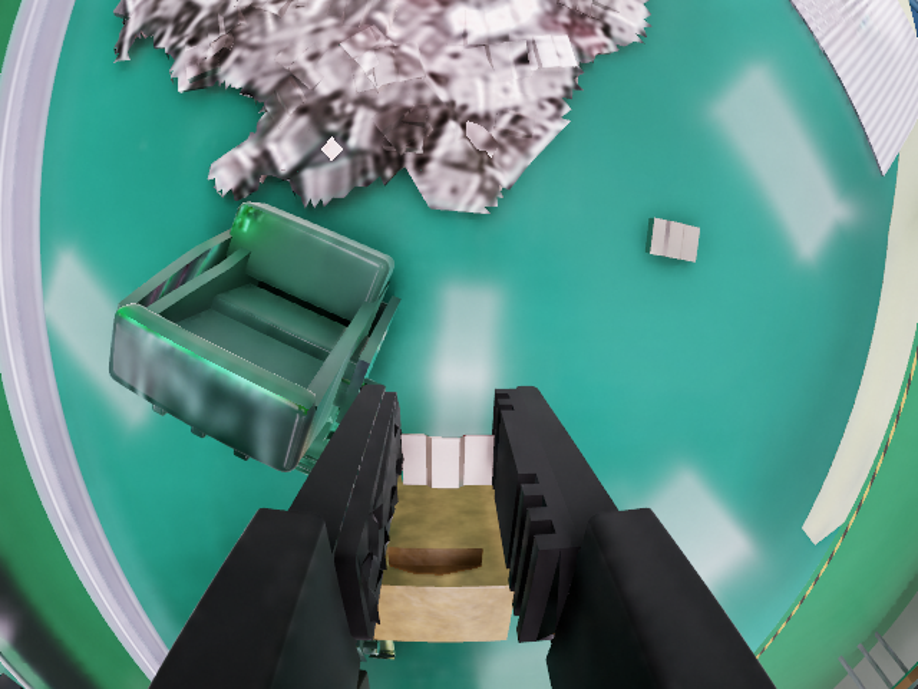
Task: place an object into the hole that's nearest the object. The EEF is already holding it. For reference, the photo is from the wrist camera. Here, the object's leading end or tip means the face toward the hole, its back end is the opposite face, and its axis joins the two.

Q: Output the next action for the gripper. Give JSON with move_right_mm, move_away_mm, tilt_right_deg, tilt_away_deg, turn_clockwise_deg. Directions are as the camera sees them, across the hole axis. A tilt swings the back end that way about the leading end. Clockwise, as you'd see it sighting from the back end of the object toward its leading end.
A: {"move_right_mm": -3.0, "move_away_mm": 7.9, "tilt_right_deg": 0, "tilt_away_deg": 0, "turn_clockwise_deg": 0}
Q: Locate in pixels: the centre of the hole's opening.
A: (434, 561)
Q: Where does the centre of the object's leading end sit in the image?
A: (449, 483)
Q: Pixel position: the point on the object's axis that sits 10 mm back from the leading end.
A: (450, 434)
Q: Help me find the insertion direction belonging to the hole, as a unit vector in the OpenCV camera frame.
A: [-0.02, 0.96, 0.28]
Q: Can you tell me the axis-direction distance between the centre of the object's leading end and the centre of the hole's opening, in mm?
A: 28
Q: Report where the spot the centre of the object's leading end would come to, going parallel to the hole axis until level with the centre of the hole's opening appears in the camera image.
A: (448, 586)
